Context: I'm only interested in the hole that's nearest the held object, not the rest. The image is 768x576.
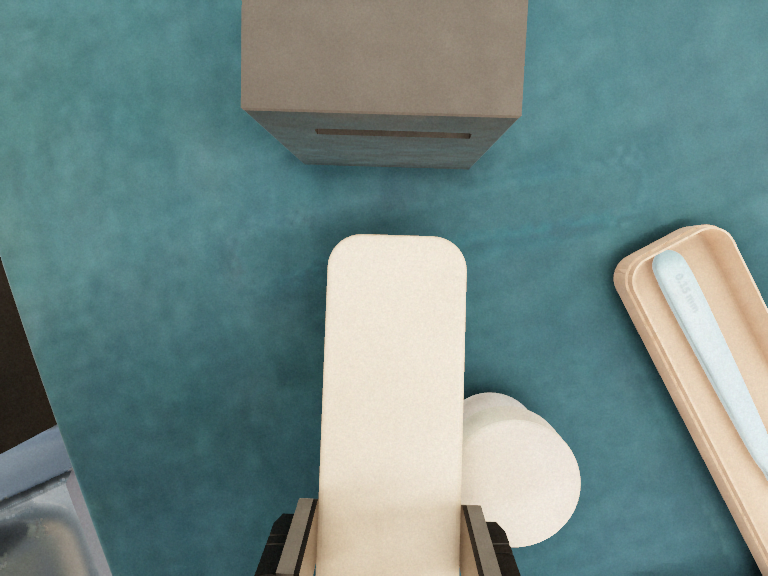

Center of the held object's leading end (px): (398, 235)
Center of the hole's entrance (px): (393, 133)
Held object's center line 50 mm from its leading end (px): (393, 372)
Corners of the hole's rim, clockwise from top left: (313, 128), (473, 133), (469, 138), (317, 134)
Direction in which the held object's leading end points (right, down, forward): [0.03, -1.00, 0.05]
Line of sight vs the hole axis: 77 degrees
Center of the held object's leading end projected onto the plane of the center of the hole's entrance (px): (401, 141)
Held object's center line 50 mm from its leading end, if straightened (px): (393, 368)
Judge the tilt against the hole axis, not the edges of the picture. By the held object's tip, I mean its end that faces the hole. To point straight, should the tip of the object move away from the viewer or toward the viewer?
toward
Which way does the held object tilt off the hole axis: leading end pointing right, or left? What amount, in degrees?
0 degrees
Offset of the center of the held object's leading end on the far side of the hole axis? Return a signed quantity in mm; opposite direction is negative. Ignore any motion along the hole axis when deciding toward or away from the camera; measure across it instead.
+12.2
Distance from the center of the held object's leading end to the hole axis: 12.6 mm
